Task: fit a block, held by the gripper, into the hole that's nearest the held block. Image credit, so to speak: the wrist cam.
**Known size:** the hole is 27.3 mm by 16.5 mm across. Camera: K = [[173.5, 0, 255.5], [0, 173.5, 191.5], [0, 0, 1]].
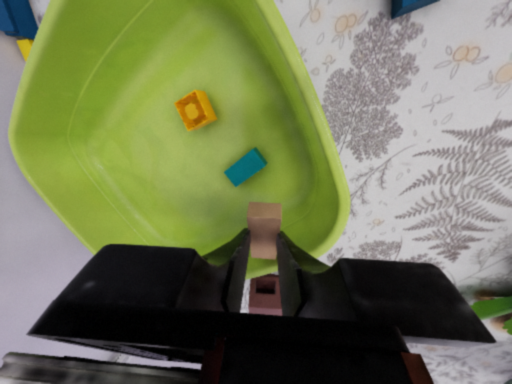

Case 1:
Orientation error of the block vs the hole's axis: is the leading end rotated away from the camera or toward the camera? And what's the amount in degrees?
Away, 7.4°
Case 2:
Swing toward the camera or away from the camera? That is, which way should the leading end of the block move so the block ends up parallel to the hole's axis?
Toward
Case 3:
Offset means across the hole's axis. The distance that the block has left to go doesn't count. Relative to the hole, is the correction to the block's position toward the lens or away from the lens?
Toward the lens
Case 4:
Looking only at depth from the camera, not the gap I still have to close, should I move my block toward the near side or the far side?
Toward the near side.
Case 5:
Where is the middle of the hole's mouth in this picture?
(265, 286)
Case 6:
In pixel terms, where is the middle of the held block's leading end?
(263, 252)
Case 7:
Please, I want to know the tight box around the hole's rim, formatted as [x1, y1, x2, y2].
[254, 279, 276, 294]
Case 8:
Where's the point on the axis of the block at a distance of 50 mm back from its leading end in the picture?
(264, 227)
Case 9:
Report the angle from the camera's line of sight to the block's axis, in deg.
23.2°
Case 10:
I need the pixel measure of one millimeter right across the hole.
0.8
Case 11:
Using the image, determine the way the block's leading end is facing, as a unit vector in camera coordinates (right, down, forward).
[0.03, 0.67, 0.74]
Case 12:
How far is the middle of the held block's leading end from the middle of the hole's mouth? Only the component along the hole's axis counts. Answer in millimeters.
Hard to tell from this far: probably 66 to 93 mm. A closer look would settle it.
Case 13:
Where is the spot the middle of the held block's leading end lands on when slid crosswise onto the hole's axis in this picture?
(266, 256)
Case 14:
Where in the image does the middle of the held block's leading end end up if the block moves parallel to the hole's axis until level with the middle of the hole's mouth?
(263, 282)
